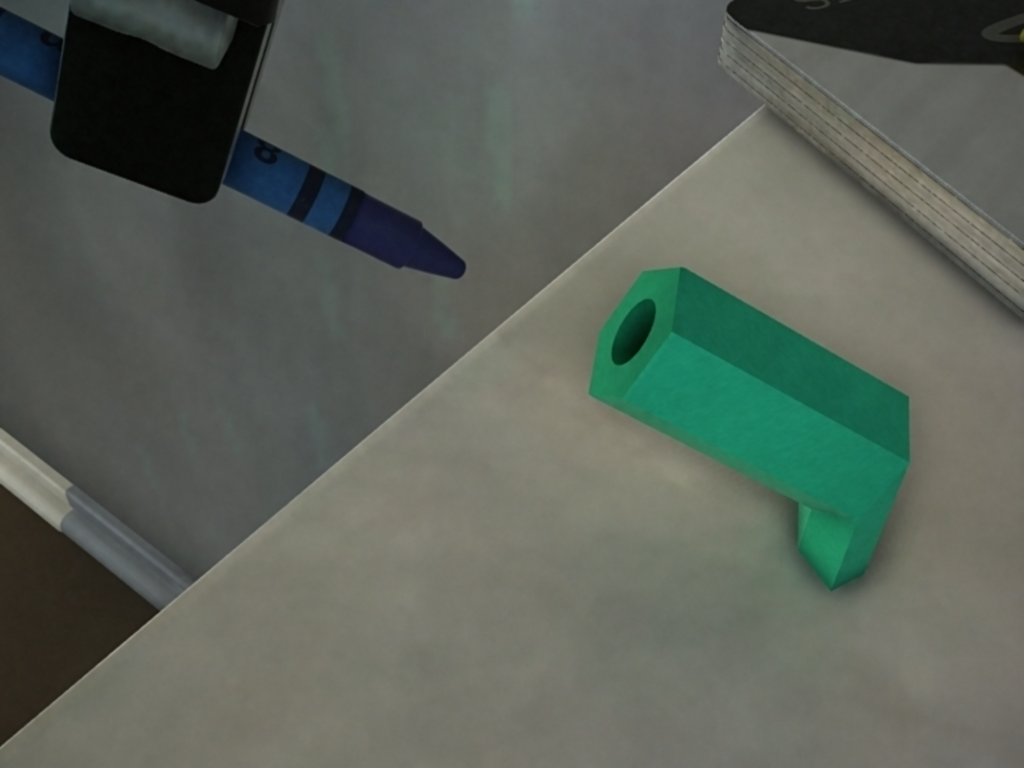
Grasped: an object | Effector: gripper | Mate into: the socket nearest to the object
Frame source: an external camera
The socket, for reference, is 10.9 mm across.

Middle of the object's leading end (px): [464, 272]
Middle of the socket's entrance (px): [633, 331]
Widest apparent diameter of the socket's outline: 74 px
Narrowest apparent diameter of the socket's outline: 29 px
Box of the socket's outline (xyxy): [611, 298, 655, 365]
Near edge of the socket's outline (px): [646, 338]
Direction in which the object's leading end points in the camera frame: [0.86, 0.40, 0.32]
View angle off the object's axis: 76.1°
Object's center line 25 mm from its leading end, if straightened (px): [311, 191]
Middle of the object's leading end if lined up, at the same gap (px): [491, 255]
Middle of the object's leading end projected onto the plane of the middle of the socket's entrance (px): [600, 344]
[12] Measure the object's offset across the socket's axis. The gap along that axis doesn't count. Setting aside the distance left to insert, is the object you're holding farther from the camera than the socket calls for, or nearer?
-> Farther
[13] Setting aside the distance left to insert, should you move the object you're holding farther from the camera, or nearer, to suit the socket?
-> Nearer
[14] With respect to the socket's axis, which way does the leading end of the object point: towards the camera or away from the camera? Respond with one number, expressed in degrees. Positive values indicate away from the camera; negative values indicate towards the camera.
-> -0.6
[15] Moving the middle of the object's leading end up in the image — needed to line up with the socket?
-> Yes
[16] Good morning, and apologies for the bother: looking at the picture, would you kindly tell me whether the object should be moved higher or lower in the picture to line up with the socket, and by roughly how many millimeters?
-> Higher, by 4.0 mm
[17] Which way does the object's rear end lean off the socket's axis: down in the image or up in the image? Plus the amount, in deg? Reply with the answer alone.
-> 1.5° down
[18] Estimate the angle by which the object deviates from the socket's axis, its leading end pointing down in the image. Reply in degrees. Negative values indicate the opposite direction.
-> -1.5
